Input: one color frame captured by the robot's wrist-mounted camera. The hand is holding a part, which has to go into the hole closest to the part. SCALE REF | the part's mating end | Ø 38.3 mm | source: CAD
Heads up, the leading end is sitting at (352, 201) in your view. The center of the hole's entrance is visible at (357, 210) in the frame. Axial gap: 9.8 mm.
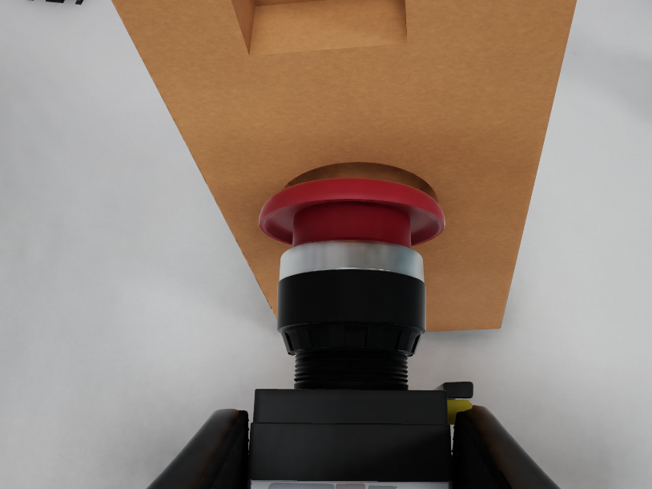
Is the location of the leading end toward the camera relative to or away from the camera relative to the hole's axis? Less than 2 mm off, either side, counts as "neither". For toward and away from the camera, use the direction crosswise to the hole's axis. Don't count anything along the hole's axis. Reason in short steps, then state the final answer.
Leading end at (352, 201), hole at (357, 210)
Gap along the axis ≈ 9.8 mm
Pushed straight in, it lands at (351, 164)
Its miss has a component of 45.9 px toward the camera
Scale that way ≈ 2.44 px/mm
Offset = 45.9 / 2.44 = 18.8 mm
=> toward
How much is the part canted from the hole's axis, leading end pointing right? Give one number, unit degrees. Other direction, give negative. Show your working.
Leading end at (352, 201)
50 mm back along its center line: (349, 462)
If it were straight, that would be at (353, 457)
The difference has a component of 4.3 px left
At about 5.78 px/mm, that's 4.3 / 5.78 = 0.7 mm
Its tail end leans asin(0.7 / 50) = 1° that way, so its leading end points right
=> 1
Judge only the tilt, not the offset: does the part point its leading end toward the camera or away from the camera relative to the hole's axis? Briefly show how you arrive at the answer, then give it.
If it were straight, the part would be seen about 57° from end-on
It's seen about 71° from end-on
Its tail end leans 71 - 57 = 14° away from the camera, so its leading end points toward the camera
=> toward
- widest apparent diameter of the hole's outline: 163 px
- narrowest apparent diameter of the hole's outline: 87 px
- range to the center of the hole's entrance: 15.4 cm
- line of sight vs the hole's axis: 58 deg
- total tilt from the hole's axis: 14 deg
